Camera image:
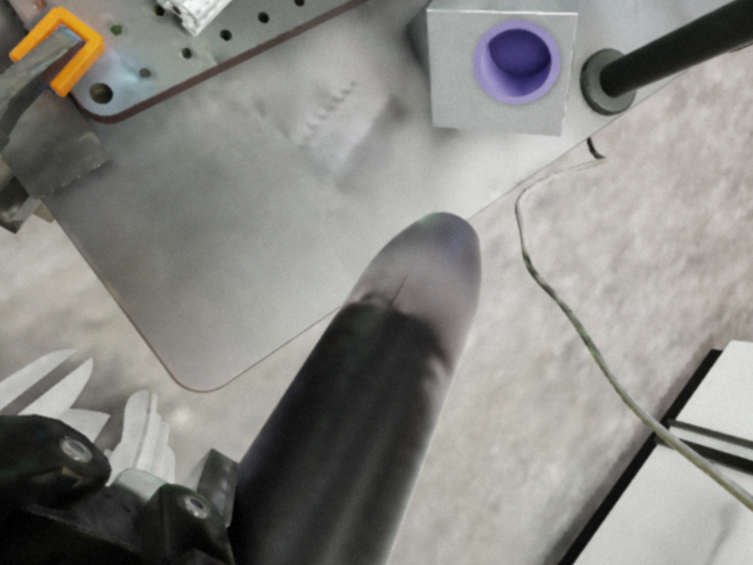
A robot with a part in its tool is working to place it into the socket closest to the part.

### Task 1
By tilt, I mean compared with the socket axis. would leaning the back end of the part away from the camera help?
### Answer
yes
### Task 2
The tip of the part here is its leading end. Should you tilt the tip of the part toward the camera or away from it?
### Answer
toward
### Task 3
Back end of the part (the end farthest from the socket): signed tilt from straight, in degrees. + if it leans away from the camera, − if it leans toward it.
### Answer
-6°
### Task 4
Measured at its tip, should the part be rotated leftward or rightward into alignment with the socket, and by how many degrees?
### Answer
Leftward, 4°
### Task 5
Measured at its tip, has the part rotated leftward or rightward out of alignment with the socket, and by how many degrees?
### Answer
Rightward, 4°
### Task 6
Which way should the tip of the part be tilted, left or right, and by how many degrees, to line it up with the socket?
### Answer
Left, 4 degrees
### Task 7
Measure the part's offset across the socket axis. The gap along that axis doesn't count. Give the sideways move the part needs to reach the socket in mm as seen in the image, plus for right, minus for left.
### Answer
+2.9 mm
